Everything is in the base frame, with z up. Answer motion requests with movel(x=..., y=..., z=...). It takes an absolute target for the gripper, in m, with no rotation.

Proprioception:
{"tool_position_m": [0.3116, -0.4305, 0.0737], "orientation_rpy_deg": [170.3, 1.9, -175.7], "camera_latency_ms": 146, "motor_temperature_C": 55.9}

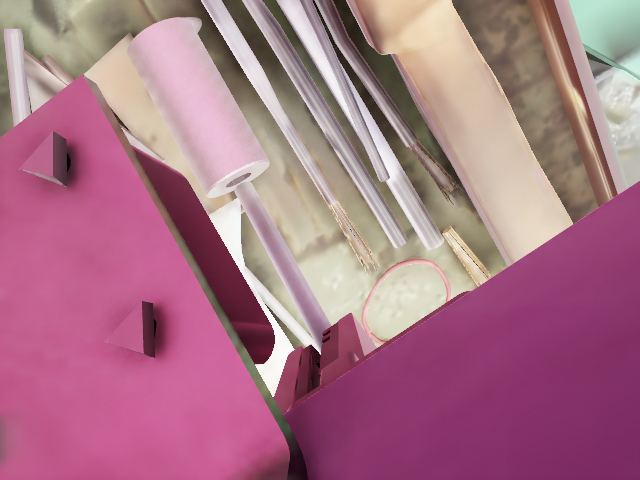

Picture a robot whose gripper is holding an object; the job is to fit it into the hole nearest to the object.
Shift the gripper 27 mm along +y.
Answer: movel(x=0.3116, y=-0.4035, z=0.0737)
